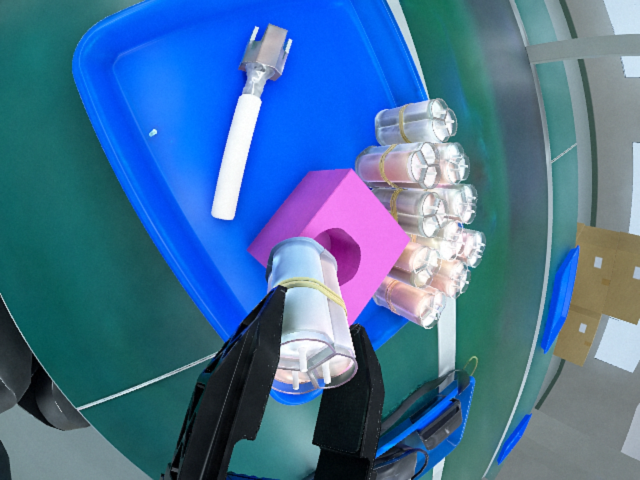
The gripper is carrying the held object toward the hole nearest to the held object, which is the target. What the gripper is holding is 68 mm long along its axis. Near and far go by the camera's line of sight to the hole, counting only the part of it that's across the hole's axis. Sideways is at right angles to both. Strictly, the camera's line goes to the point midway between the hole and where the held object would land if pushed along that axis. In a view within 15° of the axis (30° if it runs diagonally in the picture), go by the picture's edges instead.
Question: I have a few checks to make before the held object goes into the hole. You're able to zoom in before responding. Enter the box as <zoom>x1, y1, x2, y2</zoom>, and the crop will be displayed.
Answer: <zoom>130, 110, 500, 480</zoom>
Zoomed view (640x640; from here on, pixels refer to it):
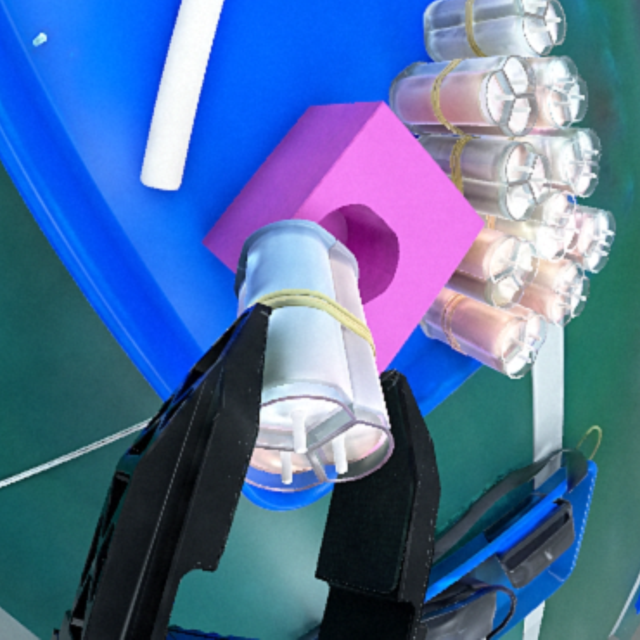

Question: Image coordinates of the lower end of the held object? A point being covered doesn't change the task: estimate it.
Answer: [294, 275]

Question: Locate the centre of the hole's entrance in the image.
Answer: [352, 260]

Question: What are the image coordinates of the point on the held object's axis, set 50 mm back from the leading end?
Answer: [304, 401]

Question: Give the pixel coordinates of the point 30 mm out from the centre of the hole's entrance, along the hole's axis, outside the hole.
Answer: [404, 284]

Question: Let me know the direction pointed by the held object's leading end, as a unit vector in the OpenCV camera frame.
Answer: [-0.10, -0.48, 0.87]

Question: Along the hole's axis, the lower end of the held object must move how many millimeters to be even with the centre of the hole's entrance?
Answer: 9.4 mm

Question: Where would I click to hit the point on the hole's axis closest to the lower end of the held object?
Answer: [367, 267]

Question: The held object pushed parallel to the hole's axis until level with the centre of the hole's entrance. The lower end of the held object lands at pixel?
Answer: [282, 267]

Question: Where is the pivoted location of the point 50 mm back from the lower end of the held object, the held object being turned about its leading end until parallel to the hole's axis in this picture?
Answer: [388, 336]

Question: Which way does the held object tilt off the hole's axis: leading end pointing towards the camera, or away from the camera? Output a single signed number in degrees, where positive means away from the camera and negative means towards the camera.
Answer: 9

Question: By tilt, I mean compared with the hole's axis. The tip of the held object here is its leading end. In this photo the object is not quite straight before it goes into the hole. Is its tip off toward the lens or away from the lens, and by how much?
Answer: Away from the lens, 9°

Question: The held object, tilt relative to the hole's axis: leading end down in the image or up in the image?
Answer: Up

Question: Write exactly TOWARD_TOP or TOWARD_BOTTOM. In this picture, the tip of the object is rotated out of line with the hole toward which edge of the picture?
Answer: TOWARD_TOP

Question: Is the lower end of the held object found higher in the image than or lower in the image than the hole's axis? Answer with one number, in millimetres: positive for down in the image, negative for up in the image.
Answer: 13.3

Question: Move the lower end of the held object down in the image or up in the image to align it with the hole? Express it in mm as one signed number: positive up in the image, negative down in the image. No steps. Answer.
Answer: 13.3

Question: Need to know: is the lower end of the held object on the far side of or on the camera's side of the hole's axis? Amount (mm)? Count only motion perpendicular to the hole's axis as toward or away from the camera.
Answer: Camera's side, 22.4 mm

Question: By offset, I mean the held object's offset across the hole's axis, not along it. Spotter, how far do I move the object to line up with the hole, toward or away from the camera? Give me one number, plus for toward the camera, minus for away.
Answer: -22.4 mm
